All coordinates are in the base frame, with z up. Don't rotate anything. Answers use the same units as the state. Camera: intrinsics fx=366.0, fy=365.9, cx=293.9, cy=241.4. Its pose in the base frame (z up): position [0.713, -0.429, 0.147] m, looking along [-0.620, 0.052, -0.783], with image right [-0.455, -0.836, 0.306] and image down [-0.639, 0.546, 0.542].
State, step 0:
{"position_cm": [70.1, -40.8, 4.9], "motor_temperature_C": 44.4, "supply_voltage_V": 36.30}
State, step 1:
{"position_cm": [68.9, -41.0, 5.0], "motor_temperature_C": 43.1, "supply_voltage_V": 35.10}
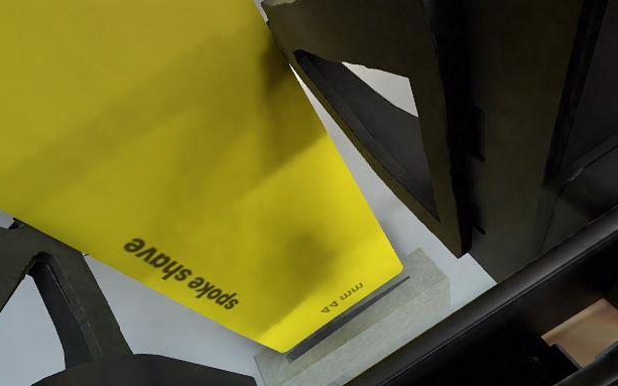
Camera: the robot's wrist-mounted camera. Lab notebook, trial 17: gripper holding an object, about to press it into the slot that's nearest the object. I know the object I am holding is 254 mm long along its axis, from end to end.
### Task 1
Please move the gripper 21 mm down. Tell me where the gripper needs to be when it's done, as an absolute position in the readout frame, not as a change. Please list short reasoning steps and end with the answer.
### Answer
Now at [68.9, -41.0, 5.0]
Move by [0.0, 0.0, -2.1]
x: 68.9 + 0.0 = 68.9
y: -41.0 + 0.0 = -41.0
z: 5.0 - 2.1 = 2.9
Final answer: [68.9, -41.0, 2.9]
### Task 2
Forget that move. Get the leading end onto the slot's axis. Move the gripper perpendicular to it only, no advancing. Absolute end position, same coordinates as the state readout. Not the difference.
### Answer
[68.9, -41.0, 5.0]
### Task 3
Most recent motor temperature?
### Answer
43.1 C
